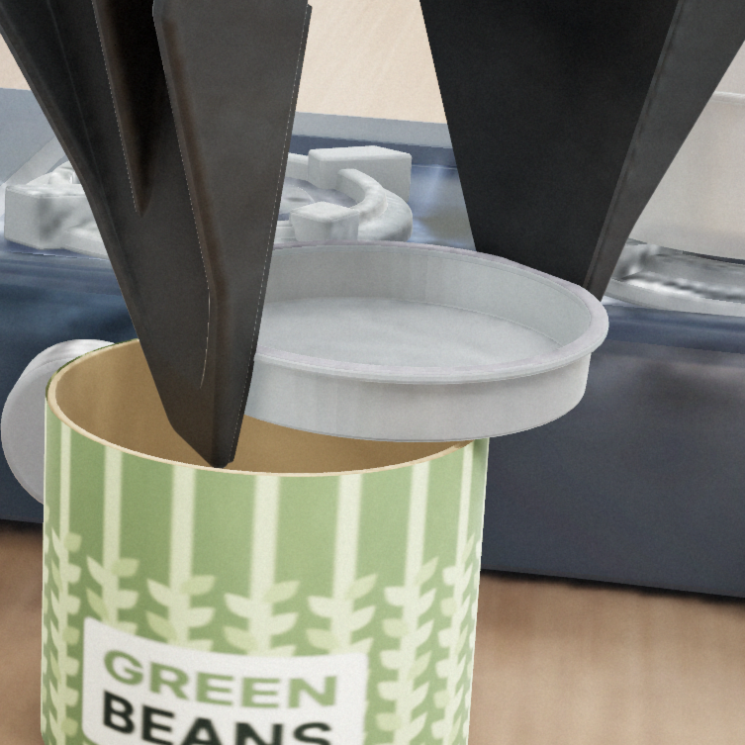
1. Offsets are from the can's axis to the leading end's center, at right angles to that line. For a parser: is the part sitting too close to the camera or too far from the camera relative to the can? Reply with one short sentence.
It is too far from the camera.
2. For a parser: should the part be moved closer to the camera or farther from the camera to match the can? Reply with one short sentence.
It should be moved closer to the camera.
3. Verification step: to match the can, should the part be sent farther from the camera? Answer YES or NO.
NO
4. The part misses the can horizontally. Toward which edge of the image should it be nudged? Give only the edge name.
left
